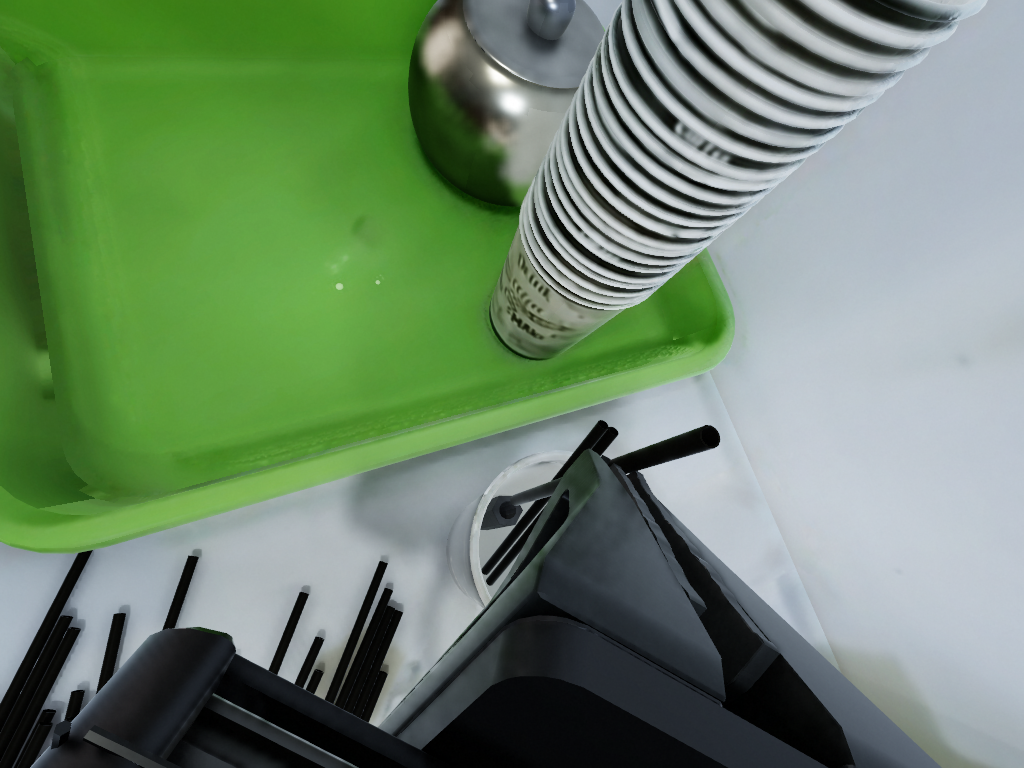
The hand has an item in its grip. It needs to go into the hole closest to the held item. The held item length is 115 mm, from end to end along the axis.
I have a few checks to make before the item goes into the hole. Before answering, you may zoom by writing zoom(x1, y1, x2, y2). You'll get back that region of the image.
zoom(470, 450, 570, 550)
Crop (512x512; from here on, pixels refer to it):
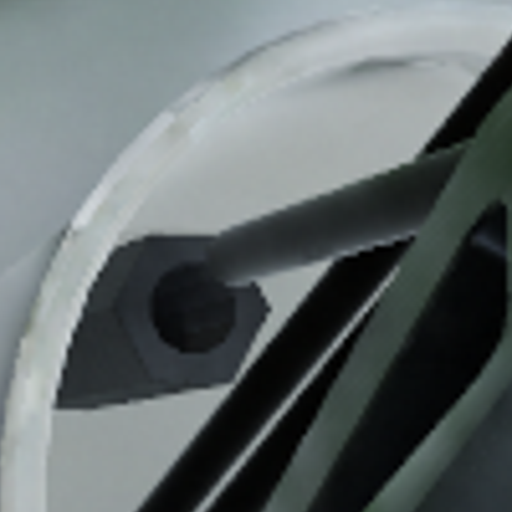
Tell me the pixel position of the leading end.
(233, 257)
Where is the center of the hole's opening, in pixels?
(193, 307)
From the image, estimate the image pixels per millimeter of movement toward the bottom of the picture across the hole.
12.4
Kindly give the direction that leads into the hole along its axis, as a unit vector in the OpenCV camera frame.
[-0.30, 0.31, 0.90]
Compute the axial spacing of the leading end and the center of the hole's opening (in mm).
24 mm
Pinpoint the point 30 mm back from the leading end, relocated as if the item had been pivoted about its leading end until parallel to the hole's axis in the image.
(375, 210)
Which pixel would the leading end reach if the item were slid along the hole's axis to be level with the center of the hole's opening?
(144, 286)
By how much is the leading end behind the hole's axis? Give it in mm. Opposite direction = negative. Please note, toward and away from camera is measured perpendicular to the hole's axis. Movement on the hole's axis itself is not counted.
-4
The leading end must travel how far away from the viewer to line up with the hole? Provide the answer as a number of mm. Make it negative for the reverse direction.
4
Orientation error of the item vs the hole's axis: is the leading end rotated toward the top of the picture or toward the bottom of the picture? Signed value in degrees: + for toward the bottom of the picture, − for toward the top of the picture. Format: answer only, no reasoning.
-0.1
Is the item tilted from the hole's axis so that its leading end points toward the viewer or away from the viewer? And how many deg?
Away, 0.3°
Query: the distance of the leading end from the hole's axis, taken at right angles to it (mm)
5 mm
